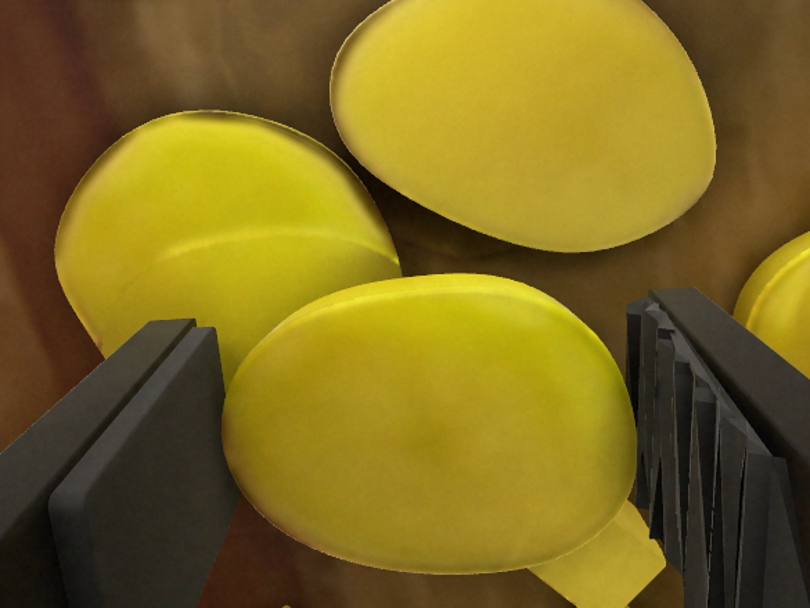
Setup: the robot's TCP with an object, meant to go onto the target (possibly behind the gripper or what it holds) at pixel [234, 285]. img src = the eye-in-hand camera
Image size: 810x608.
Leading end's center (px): (430, 408)
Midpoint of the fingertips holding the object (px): (428, 402)
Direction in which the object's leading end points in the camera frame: [-0.03, -0.28, 0.96]
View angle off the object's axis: 25 deg
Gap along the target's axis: 20.0 mm
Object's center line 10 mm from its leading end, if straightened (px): (432, 439)
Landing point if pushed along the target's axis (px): (427, 358)

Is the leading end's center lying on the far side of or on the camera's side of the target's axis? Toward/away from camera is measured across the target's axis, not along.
Far side

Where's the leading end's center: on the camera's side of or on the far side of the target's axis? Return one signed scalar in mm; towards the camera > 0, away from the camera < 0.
-3.7
